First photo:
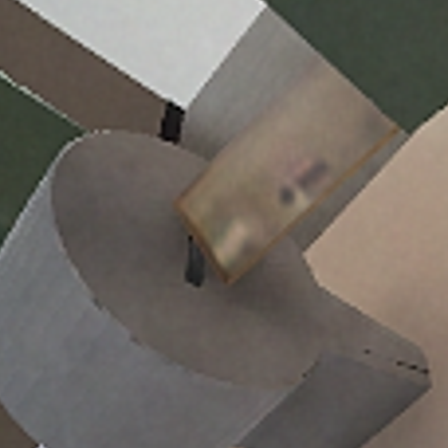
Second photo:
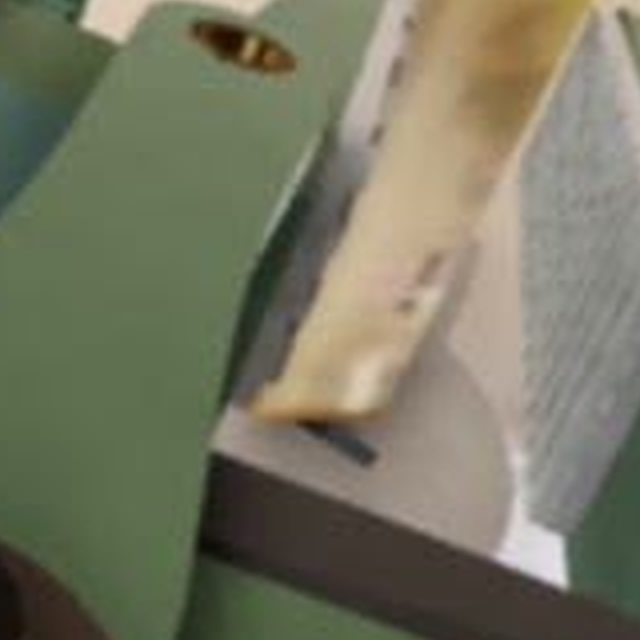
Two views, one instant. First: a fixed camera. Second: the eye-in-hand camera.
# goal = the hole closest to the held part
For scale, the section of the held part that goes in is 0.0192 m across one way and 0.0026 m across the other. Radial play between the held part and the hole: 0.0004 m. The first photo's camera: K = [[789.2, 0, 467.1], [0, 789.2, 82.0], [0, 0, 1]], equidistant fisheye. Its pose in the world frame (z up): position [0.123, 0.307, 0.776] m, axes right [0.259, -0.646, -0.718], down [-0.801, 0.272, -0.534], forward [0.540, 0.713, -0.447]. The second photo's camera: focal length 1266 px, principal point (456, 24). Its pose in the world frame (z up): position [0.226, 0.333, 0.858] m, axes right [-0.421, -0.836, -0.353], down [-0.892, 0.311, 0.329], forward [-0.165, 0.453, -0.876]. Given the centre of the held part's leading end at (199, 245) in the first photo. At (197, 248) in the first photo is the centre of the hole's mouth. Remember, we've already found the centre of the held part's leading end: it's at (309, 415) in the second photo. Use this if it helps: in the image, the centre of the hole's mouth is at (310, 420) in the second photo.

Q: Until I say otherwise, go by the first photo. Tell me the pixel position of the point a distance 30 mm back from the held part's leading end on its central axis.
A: (310, 134)
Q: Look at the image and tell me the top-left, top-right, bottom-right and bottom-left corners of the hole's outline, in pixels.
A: (193, 211), (208, 219), (201, 289), (184, 280)
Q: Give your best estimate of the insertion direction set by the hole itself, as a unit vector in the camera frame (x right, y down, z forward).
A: [-0.66, 0.72, 0.21]
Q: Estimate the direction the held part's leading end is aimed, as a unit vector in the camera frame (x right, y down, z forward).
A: [-0.72, 0.68, 0.14]
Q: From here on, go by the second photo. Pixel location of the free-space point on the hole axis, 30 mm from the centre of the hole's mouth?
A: (390, 257)
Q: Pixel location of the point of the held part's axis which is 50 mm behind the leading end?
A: (454, 104)
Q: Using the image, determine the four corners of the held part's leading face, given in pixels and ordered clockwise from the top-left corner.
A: (241, 405), (370, 412), (375, 425), (245, 419)
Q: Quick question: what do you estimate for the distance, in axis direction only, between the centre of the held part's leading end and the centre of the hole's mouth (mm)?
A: 0.7 mm
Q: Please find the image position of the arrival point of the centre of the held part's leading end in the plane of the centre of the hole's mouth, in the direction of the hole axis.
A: (308, 419)
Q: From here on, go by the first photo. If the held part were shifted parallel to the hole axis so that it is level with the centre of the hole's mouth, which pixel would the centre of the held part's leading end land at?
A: (197, 247)
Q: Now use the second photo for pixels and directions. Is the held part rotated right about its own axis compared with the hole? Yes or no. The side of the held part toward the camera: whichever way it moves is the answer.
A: yes
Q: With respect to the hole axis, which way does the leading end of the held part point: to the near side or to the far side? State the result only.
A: near side
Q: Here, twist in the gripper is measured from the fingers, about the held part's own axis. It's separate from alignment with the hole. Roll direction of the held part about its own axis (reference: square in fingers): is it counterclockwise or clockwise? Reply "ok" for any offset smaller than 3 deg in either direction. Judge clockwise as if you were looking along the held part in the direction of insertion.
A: counterclockwise
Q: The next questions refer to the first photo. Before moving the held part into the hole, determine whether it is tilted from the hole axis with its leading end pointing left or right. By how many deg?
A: left, 5 deg
